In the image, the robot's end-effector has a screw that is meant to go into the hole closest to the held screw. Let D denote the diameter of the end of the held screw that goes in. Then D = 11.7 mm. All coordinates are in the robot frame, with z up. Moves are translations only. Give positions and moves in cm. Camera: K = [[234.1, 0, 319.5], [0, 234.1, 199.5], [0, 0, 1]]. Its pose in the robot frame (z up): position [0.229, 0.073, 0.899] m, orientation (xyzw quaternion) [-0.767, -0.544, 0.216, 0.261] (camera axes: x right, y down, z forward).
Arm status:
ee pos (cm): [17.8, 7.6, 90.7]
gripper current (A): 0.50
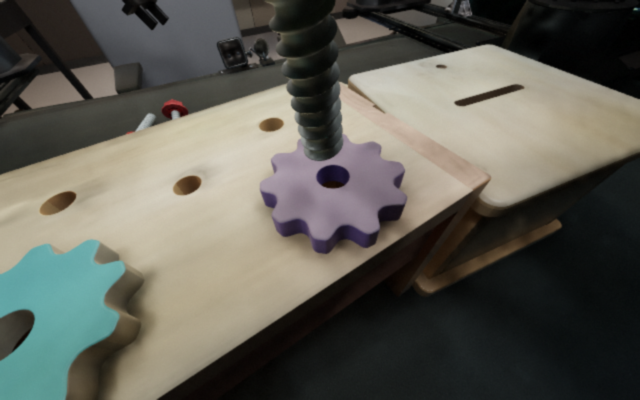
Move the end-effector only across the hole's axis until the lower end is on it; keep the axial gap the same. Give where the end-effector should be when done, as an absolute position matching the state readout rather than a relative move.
[17.3, 8.1, 90.7]

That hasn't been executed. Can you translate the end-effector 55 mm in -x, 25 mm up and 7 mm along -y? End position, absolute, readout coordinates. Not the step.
[12.3, 6.9, 93.2]
